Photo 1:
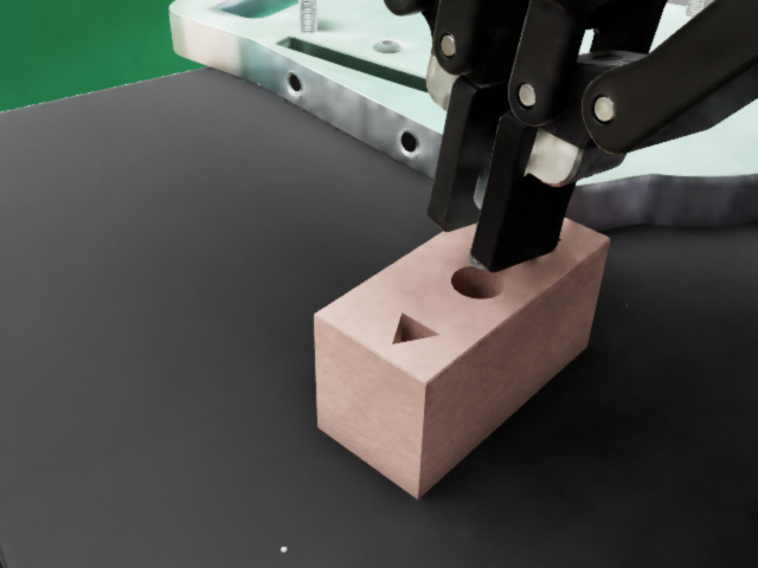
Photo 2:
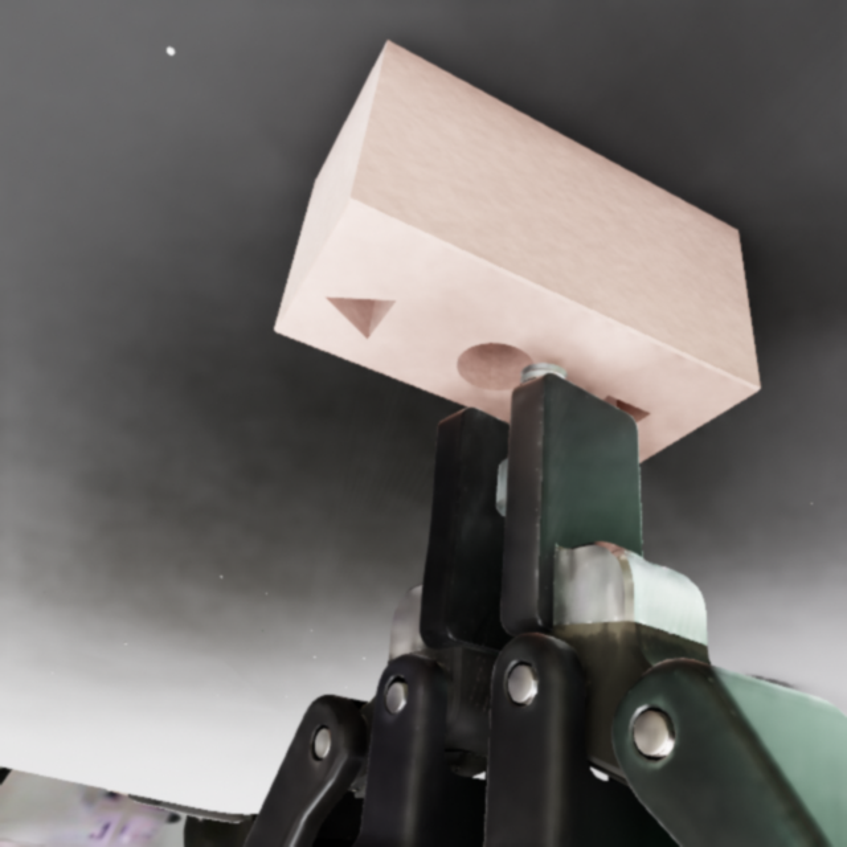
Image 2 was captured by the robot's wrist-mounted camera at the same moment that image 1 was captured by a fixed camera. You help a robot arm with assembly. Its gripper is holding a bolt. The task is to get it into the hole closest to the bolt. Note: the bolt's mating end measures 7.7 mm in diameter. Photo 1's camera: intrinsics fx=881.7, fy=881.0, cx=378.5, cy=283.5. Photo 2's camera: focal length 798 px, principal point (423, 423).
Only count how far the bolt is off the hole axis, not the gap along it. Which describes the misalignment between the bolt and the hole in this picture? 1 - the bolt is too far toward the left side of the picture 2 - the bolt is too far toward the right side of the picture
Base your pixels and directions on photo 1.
2

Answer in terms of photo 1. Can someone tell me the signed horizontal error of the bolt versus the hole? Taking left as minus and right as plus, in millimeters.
+1 mm

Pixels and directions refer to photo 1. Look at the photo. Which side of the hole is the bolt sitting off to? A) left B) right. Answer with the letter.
B

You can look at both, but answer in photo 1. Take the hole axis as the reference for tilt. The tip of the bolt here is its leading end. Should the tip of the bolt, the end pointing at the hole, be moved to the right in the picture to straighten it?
Yes

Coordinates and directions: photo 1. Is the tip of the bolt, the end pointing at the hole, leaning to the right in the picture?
No

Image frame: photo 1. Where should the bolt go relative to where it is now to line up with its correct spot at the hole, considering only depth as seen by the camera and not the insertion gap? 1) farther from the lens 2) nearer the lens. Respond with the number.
2

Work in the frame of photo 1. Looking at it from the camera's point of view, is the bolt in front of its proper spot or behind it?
behind
